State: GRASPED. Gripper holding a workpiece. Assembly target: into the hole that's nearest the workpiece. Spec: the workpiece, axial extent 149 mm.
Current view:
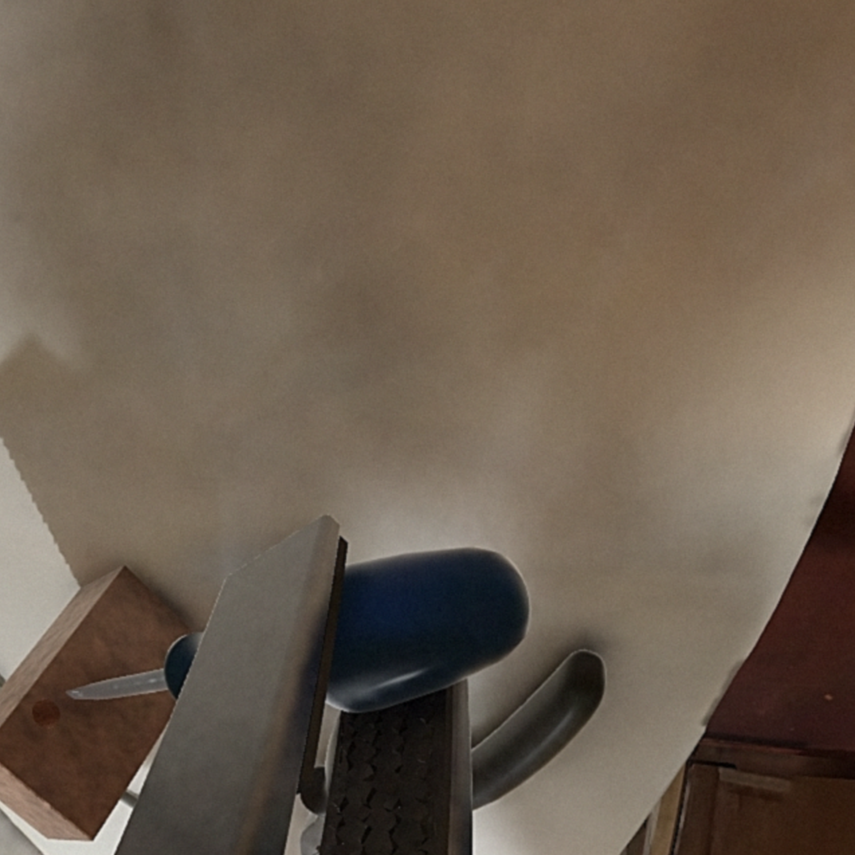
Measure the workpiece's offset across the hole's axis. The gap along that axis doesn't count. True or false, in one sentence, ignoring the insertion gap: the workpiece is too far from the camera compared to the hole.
True, it is too far from the camera.
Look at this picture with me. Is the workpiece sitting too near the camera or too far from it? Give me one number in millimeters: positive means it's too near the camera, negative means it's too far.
-9.0 mm
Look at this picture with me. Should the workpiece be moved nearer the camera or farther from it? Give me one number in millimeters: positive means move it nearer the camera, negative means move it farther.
+9.0 mm
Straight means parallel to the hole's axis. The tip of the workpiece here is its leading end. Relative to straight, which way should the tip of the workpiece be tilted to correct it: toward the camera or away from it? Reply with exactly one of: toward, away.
toward
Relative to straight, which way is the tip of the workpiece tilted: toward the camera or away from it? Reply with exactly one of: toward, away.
away
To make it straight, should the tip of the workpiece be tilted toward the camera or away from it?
The tip should be tilted 3° toward the camera.
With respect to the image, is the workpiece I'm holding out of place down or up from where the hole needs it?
up
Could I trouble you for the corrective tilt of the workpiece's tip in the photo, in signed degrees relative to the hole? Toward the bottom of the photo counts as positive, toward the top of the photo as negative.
+3°
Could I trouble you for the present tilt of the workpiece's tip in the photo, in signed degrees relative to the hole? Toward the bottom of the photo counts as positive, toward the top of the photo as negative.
-3°
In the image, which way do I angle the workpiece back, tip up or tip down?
Tip down
